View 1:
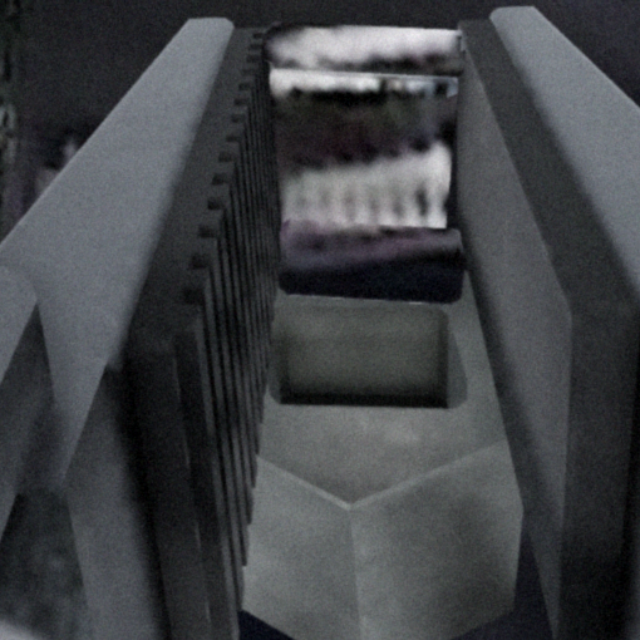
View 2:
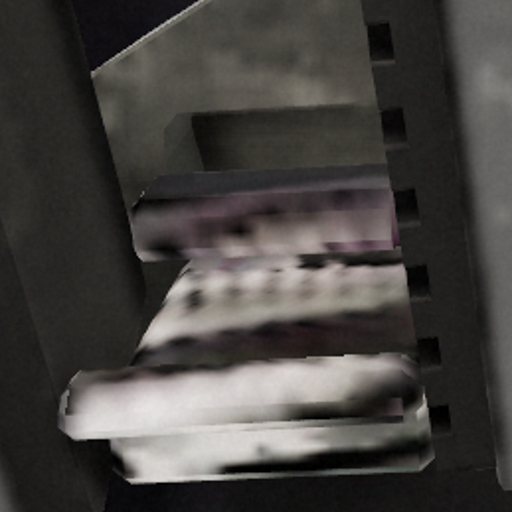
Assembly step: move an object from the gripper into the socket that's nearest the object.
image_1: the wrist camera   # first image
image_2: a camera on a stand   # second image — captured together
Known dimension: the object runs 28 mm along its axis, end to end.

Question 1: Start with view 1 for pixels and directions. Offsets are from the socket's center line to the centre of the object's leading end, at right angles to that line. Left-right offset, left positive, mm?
-0.6 mm
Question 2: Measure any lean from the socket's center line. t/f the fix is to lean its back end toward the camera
true
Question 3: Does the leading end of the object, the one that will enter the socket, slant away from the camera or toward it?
toward
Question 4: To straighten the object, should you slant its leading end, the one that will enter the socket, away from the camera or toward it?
away
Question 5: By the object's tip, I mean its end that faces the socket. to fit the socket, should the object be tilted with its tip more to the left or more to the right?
right
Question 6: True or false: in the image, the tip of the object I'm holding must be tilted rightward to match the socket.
True
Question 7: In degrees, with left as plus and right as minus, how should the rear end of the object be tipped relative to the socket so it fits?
+4°
